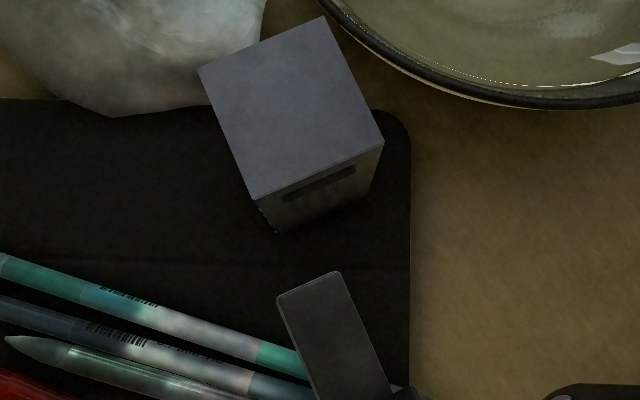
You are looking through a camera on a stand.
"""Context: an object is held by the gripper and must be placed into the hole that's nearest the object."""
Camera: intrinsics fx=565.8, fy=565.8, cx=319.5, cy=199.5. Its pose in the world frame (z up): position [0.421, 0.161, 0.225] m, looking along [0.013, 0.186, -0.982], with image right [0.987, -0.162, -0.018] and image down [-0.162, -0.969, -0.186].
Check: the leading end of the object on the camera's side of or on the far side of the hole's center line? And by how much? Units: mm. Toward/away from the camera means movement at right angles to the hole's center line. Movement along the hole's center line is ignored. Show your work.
Leading end at [306, 283], hole at [319, 184]
Gap along the axis ≈ 24.2 mm
Pushed straight in, it lands at [270, 200]
Its miss has a component of 4.7 px towards the camera
Scale that way ≈ 0.74 px/mm
Offset = 4.7 / 0.74 = 6.4 mm
=> camera's side, 6.4 mm
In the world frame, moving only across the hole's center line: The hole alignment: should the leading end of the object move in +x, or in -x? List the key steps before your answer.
Move right ≈ 14.4 mm, along [0.97, 0.25, 0.03]
Move away from the camera ≈ 6.3 mm, along [0.03, 0.01, -1.00]
x: 14.4 × 0.97 + 6.3 × 0.03 = 14.2 mm
=> +x
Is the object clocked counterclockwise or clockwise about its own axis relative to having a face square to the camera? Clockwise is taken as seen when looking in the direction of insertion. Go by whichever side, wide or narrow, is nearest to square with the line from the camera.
clockwise
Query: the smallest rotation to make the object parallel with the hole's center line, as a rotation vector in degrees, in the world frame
[-5, -1, 0]
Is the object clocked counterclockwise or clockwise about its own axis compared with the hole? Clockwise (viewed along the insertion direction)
clockwise
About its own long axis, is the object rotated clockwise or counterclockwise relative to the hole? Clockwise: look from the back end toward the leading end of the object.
clockwise
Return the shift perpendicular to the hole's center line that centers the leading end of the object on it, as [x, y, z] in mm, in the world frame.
[14.1, 3.7, -5.9]
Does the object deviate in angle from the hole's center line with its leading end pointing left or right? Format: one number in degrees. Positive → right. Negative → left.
0
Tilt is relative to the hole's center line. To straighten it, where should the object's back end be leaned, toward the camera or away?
It should be leaned toward the camera.
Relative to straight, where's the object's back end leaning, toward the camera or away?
It's leaning away from the camera.
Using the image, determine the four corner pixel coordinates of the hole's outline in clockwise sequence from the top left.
[279, 196], [358, 162], [356, 172], [283, 204]
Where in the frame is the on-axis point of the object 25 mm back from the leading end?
[344, 372]
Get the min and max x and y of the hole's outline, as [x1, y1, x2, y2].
[279, 162, 358, 204]
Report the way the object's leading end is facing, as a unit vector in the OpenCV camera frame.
[-0.40, -0.91, 0.09]
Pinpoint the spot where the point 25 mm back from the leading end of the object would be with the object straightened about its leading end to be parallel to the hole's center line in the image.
[345, 373]
